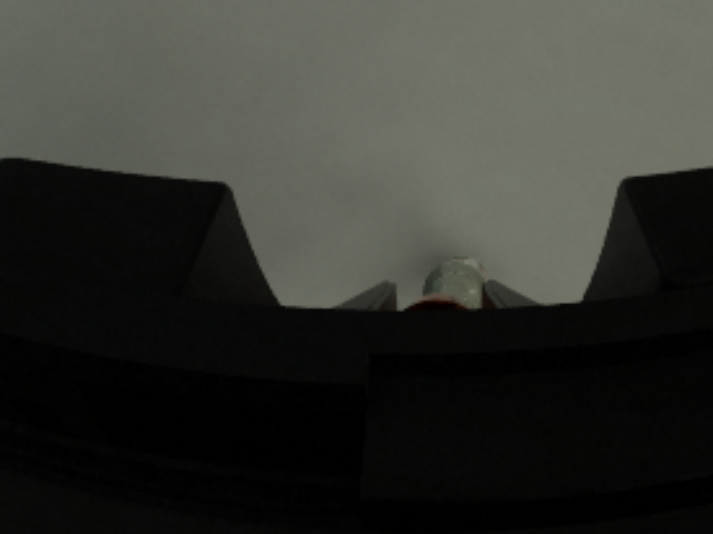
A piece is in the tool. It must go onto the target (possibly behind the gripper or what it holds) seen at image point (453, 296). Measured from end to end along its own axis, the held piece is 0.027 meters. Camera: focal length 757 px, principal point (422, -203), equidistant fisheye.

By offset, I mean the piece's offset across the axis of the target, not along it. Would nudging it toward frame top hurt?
No
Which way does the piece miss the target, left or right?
left
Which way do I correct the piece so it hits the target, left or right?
right
